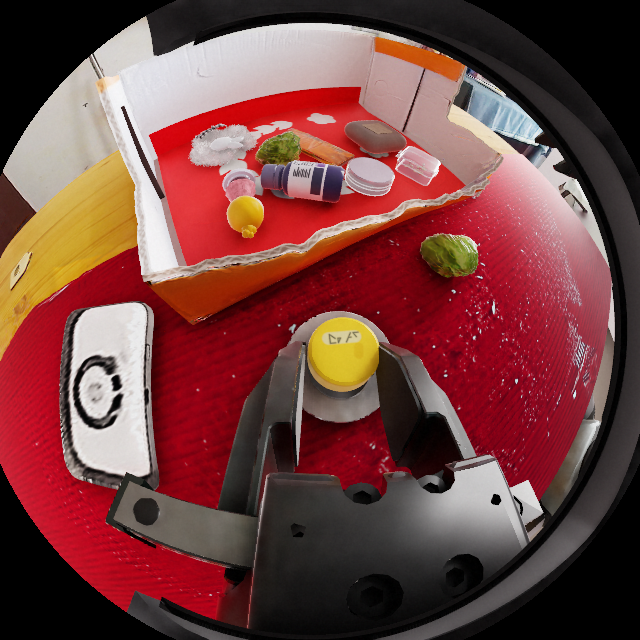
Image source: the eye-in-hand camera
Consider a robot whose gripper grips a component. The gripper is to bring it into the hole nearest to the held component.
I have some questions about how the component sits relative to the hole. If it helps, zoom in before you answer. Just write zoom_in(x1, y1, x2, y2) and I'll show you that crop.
zoom_in(270, 280, 410, 420)
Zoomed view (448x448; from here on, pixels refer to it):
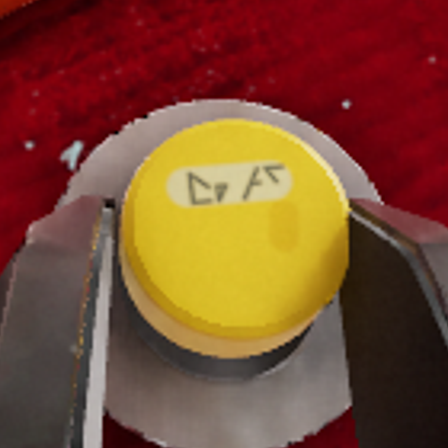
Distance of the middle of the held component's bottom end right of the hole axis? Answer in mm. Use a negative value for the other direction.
-0.5
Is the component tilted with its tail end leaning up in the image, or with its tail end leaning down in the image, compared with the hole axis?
up
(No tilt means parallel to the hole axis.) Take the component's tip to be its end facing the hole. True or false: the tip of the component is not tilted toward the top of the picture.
True
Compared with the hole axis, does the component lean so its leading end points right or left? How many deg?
right, 3°
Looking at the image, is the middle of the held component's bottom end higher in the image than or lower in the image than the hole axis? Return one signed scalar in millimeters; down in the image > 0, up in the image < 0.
-2.6
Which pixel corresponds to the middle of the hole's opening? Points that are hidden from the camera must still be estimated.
(229, 271)
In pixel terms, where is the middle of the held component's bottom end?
(229, 249)
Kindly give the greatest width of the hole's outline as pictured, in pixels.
218 px
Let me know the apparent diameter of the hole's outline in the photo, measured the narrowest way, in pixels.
212 px
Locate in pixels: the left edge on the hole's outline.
(118, 270)
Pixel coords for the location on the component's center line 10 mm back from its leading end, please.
(238, 226)
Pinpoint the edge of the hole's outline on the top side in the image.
(226, 166)
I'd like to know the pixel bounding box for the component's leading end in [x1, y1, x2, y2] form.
[120, 151, 335, 357]
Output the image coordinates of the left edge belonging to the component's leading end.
(119, 249)
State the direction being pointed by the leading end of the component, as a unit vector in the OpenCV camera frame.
[-0.04, 0.45, 0.89]
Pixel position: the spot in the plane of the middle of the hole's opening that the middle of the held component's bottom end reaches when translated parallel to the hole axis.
(225, 253)
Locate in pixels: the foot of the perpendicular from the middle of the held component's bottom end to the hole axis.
(233, 267)
